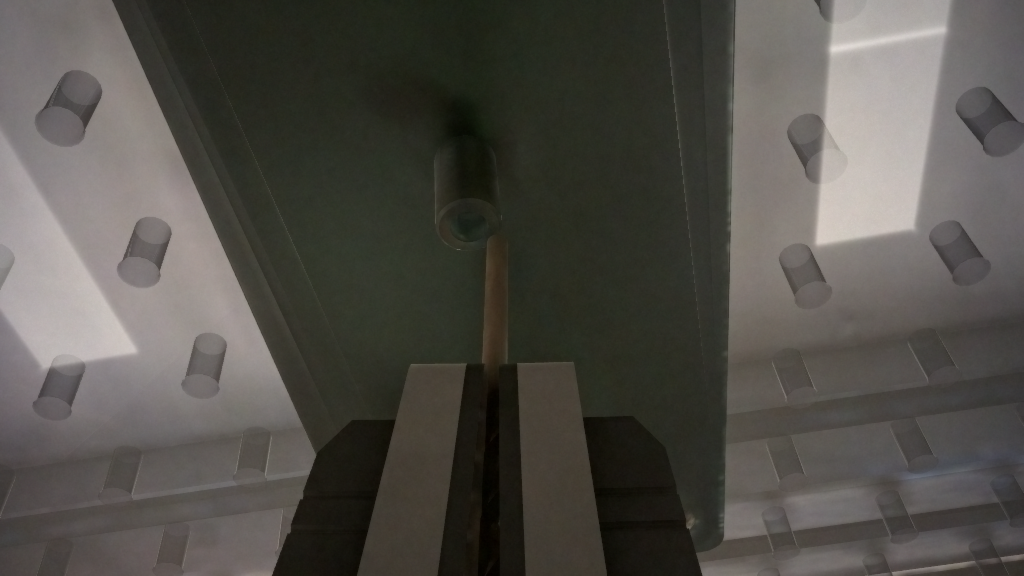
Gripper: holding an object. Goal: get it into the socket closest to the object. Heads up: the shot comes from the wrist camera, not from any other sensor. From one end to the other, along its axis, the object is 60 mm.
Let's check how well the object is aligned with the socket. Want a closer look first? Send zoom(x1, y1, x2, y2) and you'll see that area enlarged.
zoom(360, 170, 670, 480)
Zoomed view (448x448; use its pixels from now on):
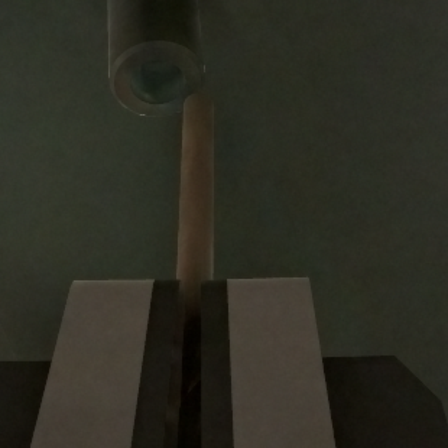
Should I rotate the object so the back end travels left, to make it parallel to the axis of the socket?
no
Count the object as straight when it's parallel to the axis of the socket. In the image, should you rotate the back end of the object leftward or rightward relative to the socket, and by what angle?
Rightward, 4°
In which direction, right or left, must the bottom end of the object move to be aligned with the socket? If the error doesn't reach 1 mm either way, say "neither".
left
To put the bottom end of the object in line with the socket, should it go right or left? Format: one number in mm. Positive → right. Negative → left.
-3
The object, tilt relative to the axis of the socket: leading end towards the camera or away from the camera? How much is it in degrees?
away, 7 degrees
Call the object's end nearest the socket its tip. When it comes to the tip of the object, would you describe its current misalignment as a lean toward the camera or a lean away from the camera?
Away
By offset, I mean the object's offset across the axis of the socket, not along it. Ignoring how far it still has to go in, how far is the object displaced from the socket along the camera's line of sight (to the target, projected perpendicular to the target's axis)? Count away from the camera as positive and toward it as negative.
+1 mm
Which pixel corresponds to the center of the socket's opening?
[157, 82]
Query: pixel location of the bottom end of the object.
[198, 104]
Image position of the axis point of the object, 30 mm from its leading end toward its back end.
[192, 351]
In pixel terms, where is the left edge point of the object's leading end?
[183, 105]
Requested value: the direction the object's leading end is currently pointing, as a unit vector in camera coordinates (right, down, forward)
[0.00, -0.57, 0.82]
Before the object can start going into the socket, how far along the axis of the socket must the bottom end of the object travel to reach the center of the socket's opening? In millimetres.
2 mm
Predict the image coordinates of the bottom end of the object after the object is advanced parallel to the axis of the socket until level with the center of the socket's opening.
[197, 89]
